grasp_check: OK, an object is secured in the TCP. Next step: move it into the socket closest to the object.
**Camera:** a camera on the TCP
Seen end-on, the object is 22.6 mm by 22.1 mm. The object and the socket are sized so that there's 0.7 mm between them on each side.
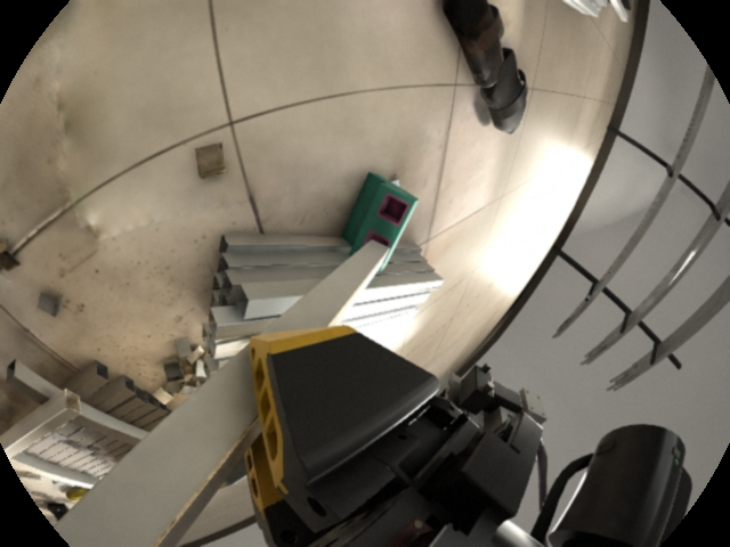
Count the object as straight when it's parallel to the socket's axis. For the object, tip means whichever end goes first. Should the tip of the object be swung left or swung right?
It should be swung right.
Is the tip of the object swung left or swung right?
It's swung left.
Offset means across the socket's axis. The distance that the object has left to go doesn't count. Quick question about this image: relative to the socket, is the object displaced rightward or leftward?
It's displaced rightward.
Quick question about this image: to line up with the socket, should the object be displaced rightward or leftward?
It should be displaced leftward.
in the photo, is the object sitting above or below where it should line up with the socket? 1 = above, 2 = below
2
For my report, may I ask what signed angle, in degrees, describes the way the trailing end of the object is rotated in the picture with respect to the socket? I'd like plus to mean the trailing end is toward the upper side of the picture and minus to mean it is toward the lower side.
+2°
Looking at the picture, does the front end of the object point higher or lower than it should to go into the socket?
lower
